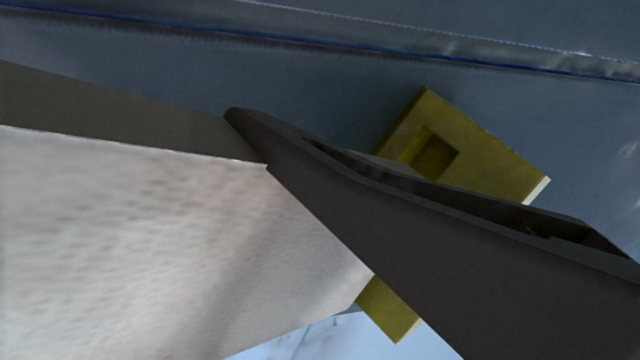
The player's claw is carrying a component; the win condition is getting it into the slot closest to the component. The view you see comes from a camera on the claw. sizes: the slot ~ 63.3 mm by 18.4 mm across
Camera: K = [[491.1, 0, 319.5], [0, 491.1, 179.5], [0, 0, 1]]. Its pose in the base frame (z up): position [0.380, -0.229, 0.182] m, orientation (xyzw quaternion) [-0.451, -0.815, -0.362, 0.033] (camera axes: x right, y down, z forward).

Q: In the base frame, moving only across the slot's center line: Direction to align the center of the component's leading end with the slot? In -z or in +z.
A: -z
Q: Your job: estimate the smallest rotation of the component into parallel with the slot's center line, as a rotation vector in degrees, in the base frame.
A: [-1, 0, 0]
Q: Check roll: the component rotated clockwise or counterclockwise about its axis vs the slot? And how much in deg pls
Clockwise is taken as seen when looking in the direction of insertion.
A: Counterclockwise, 2°
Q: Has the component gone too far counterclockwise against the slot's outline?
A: Yes
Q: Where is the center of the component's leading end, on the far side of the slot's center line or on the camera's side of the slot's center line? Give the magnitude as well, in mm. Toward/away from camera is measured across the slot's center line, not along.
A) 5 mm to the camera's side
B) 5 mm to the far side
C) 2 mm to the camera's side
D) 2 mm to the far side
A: B
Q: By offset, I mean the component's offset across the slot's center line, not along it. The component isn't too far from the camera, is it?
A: Yes, it is.
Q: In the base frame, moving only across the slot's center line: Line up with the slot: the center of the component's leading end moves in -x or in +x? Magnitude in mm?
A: -x, 14 mm
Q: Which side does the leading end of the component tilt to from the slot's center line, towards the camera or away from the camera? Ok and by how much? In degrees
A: Towards, 1°
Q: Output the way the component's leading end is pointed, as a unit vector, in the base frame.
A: [0.00, 0.90, -0.43]
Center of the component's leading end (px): x=376, y=237
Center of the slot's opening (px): x=392, y=199
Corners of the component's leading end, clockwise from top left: x=406, y=163, x=439, y=189, x=348, y=308, x=320, y=281
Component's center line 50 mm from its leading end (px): x=315, y=245
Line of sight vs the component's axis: 22°
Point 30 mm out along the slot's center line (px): x=363, y=198
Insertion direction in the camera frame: [0.47, 0.05, 0.88]
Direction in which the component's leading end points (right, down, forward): [0.48, 0.06, 0.87]
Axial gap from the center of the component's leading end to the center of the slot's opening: 7 mm
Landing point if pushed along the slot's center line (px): x=383, y=237
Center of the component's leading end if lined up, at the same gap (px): x=386, y=199
